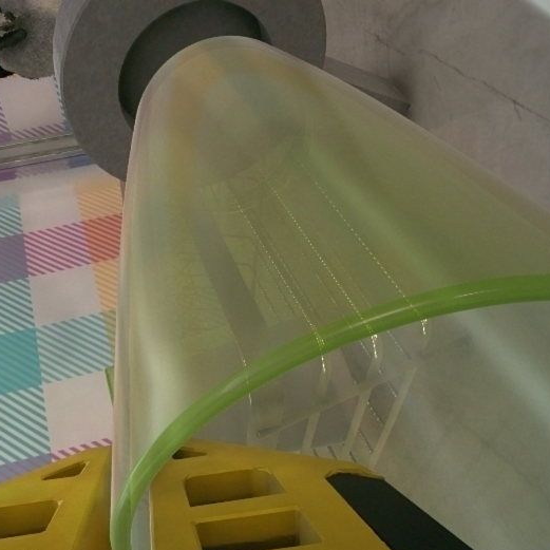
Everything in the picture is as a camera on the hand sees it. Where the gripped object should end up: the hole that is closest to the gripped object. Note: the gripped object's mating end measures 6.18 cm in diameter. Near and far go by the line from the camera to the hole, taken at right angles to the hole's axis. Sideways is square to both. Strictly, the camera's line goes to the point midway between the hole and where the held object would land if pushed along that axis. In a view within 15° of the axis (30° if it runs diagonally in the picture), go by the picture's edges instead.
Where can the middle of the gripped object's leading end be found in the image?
(221, 128)

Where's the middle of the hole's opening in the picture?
(197, 84)

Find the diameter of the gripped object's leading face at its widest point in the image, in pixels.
180 px

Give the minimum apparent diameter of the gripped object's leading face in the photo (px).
162 px

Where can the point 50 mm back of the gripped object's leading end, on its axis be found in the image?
(257, 202)

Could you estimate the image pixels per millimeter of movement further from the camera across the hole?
2.1

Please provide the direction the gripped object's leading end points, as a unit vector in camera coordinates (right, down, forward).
[-0.13, -0.64, 0.76]

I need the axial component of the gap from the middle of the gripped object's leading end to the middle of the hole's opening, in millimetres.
46.9 mm

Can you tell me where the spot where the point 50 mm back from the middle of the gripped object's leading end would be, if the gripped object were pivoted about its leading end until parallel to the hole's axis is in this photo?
(274, 231)

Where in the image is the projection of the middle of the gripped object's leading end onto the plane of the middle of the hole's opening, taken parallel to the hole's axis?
(185, 57)

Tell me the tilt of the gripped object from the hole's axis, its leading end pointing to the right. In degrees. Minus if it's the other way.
0

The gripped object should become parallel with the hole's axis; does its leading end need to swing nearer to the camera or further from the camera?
nearer

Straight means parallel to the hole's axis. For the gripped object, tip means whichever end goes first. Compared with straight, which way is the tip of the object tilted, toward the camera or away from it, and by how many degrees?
Away from the camera, 14°

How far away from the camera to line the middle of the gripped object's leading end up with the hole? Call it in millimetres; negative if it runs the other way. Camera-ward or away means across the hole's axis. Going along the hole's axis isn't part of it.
13.1

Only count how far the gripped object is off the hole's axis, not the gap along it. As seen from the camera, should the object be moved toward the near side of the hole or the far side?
far
